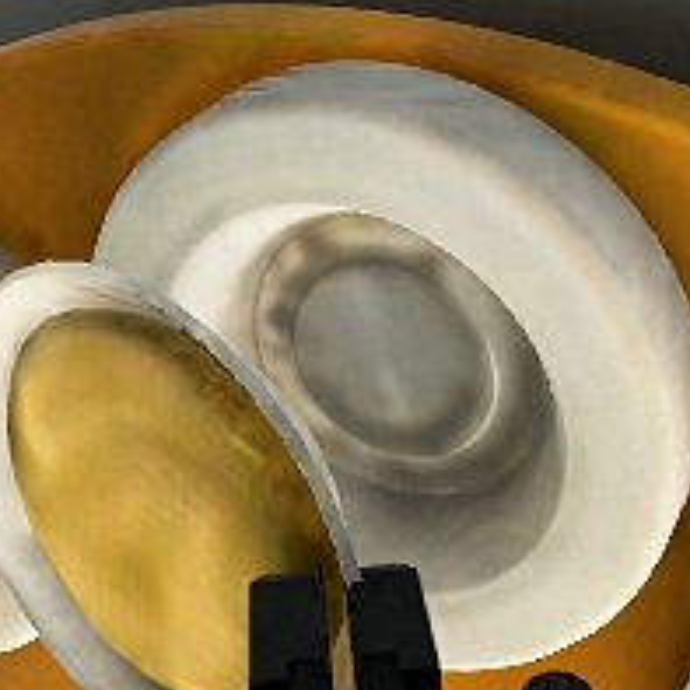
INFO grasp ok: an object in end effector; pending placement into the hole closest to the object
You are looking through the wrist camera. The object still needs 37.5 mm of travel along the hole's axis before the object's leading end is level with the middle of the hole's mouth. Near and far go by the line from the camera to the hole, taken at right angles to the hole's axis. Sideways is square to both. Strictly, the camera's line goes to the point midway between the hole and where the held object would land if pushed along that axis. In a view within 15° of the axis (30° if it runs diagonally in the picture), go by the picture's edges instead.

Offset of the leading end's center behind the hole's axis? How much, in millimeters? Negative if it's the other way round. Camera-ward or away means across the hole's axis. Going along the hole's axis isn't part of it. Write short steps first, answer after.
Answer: Leading end at (214, 483), hole at (353, 409)
Gap along the axis ≈ 37.5 mm
Pushed straight in, it lands at (338, 356)
Its miss has a component of 28.0 px toward the viewer
Scale that way ≈ 4.77 px/mm
Offset = 28.0 / 4.77 = 5.9 mm
So: -5.9
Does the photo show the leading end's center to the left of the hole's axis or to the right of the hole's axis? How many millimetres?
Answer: 7.5 mm left
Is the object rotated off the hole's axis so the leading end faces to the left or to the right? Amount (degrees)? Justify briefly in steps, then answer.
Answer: Leading end at (214, 483)
10 mm back along its center line: (162, 517)
If it were straight, that would be at (174, 523)
The difference has a component of 12.7 px to the left
At about 7.58 px/mm, that's 12.7 / 7.58 = 1.7 mm
Its back end leans asin(1.7 / 10) = 10° that way, so its leading end points to the right
So: 10 degrees right
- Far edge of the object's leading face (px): (147, 560)
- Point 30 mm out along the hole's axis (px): (259, 512)
